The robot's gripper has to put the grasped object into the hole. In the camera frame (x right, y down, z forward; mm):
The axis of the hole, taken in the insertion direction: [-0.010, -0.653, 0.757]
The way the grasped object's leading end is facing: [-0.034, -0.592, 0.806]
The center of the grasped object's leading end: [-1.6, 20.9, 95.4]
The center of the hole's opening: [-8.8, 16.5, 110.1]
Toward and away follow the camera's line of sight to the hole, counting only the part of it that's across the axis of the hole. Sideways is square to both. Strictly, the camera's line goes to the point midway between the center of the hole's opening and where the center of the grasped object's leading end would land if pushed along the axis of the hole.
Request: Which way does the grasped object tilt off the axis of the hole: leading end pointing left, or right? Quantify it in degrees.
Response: left, 1°
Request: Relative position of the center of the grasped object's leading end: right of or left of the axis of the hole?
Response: right
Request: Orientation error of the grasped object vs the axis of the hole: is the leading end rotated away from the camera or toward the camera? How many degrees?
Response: away, 5°
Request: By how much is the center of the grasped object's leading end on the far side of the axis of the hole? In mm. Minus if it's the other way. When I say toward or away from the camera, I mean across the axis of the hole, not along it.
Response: -6.7
